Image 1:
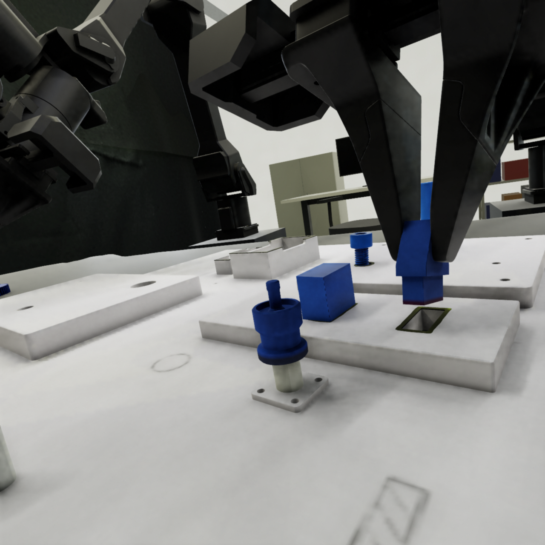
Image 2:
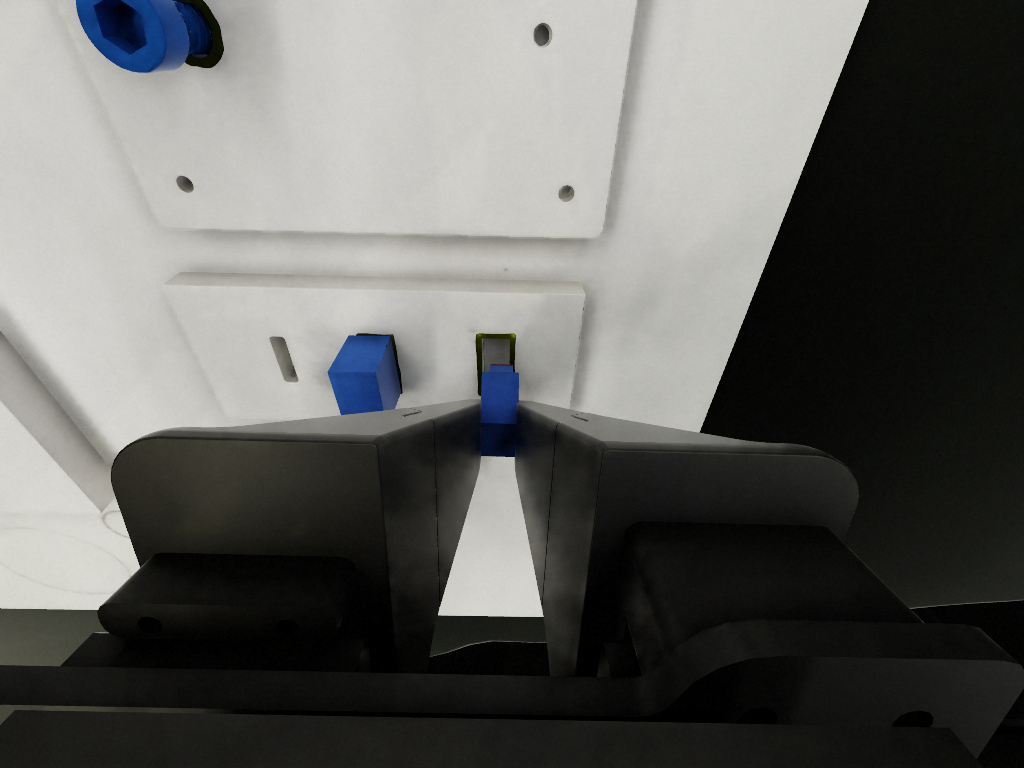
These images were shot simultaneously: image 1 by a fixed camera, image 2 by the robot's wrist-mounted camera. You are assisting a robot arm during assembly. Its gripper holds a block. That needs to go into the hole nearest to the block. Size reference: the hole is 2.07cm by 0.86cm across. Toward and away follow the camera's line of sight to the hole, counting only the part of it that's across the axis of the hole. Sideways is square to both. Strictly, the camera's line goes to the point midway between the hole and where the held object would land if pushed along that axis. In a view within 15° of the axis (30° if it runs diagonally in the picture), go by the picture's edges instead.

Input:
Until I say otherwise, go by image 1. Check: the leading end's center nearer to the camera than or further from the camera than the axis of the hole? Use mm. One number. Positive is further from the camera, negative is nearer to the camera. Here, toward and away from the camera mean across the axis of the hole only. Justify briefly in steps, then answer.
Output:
Image 1: leading end at [423, 302], hole at [423, 318]
Image 2: leading end at [500, 392], hole at [495, 367]
Let g be the gap along the axis, d the offset away from image 1's camera, and s the offset to the right in image 1
s ≈ 0.3 mm
In image 1 it looks 5.3 mm out along the axis: 0.93 g + 0.36 d = 5.3
In image 2 it looks 7.6 mm out along the axis: 0.59 g - 0.75 d - 0.3 s = 7.6
Solving: g = 7.4 mm, d = -4.4 mm
So: -4.4
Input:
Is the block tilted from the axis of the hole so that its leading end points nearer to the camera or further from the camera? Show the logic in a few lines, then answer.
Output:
If it were straight, the block would be seen about 72° from end-on
It's seen about 84° from end-on
Its tail end leans 84 - 72 = 12° further from the camera, so its leading end points nearer to the camera
So: nearer
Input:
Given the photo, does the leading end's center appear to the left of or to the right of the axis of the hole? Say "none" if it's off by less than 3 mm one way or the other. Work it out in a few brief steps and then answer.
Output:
Leading end at [423, 302], hole at [423, 318]
Gap along the axis ≈ 7.4 mm
Pushed straight in, it lands at [425, 323]
Its miss has a component of 0.9 px to the right
Scale that way ≈ 3.21 px/mm
Offset = 0.9 / 3.21 = 0.3 mm
So: none
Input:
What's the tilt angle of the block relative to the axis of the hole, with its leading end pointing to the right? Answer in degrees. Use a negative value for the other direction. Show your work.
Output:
Leading end at [423, 302]
20 mm back along its center line: [423, 241]
If it were straight, that would be at [418, 242]
The difference has a component of 4.7 px to the right
At about 3.37 px/mm, that's 4.7 / 3.37 = 1.4 mm
Its tail end leans asin(1.4 / 20) = 4° that way, so its leading end points to the left
So: -4
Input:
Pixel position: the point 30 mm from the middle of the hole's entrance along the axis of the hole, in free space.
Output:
[416, 231]
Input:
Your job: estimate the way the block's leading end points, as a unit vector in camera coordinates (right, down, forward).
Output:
[0.02, 1.00, 0.03]
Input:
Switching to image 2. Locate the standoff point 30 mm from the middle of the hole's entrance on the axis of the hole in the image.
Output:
[491, 436]
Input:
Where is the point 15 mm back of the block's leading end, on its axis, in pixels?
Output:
[499, 417]
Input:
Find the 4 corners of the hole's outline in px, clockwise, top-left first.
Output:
[481, 338], [510, 338], [508, 393], [482, 392]
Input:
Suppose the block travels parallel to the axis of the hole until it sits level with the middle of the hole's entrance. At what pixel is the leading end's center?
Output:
[501, 377]
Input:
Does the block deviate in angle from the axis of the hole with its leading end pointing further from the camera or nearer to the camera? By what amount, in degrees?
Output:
13 deg further
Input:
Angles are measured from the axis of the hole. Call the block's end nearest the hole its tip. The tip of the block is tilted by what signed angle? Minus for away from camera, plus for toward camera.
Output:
-13°
